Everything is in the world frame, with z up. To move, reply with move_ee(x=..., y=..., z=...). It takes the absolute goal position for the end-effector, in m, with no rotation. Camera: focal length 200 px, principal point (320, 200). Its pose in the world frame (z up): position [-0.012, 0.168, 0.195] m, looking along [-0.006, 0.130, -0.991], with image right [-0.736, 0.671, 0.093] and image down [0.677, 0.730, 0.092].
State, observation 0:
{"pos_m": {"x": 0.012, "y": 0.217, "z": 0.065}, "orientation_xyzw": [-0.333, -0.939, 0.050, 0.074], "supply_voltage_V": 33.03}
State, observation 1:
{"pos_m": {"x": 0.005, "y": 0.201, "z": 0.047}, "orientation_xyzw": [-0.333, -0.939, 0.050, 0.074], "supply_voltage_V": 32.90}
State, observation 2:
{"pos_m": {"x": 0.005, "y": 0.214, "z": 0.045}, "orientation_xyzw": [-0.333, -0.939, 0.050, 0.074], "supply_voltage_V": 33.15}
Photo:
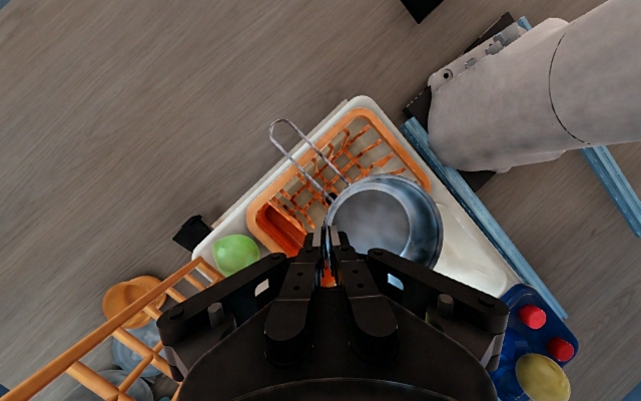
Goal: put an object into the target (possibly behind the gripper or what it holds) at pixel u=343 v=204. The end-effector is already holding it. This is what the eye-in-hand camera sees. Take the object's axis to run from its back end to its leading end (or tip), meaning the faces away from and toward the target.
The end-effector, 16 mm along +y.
move_ee(x=0.005, y=0.230, z=0.045)
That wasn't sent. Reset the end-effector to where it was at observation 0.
move_ee(x=0.012, y=0.217, z=0.065)
